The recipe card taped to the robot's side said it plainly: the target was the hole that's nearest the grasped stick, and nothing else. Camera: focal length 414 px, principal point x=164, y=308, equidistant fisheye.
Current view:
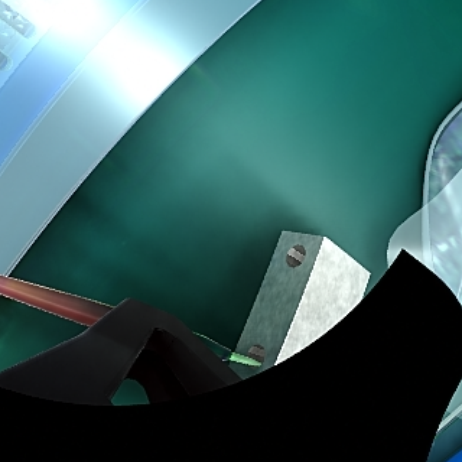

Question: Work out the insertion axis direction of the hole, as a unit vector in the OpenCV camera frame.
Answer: [0.79, 0.29, 0.54]
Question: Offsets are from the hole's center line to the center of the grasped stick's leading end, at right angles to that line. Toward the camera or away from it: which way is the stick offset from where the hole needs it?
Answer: Toward
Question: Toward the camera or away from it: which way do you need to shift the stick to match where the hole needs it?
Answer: Away
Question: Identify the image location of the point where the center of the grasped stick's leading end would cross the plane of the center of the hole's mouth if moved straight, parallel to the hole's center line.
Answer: x=264, y=365
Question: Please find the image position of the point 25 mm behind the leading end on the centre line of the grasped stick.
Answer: x=194, y=344
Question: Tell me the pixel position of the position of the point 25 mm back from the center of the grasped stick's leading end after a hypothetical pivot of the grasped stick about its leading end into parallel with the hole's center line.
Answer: x=197, y=343
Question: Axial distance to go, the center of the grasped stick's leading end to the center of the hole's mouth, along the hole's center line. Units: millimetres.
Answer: 2.5 mm
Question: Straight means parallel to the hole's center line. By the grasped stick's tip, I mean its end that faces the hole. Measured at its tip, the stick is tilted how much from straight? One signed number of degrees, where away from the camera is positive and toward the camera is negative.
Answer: -3°
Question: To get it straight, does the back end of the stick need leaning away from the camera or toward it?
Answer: Toward the camera
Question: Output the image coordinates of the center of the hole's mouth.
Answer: x=255, y=356
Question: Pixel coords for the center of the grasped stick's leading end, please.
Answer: x=259, y=364
